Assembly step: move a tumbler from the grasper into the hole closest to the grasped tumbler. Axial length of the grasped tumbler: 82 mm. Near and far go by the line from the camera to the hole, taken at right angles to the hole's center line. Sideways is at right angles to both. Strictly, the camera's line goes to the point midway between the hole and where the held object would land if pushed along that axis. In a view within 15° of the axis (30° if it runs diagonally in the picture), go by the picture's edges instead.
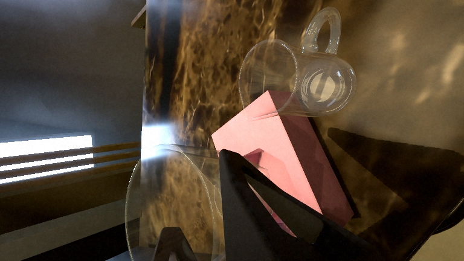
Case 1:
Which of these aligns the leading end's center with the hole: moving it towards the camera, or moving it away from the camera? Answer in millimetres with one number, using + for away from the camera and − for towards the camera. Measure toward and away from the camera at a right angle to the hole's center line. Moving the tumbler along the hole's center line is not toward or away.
+4.0
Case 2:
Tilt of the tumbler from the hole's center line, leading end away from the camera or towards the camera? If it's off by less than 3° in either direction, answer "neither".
away
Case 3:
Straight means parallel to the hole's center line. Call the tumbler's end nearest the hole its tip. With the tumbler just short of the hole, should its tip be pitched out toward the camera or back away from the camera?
Out toward the camera
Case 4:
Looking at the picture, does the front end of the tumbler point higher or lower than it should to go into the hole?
lower
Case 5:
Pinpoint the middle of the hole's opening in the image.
(262,186)
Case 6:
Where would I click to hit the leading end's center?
(244,193)
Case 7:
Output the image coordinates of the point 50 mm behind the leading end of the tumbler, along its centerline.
(203,205)
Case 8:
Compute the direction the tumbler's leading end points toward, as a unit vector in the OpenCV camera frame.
[0.60, 0.10, 0.79]
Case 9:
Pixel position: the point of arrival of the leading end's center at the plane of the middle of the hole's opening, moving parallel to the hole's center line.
(264,184)
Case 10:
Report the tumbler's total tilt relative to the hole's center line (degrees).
17°
